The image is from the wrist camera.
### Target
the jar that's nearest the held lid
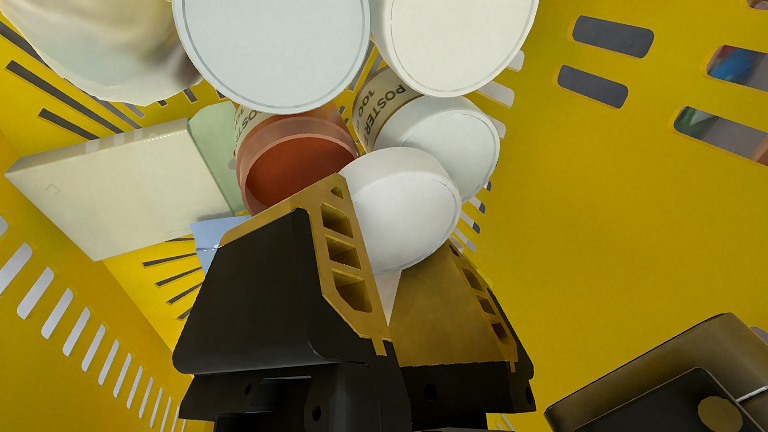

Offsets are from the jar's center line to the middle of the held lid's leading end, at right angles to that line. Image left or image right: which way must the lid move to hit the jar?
Image left
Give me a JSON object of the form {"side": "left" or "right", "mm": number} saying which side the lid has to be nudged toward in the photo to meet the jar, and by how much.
{"side": "left", "mm": 26}
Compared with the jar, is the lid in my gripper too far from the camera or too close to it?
It's too far from the camera.
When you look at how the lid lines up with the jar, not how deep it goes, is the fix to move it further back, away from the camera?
No
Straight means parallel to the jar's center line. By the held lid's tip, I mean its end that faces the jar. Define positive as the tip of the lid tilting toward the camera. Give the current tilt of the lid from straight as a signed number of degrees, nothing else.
3.5
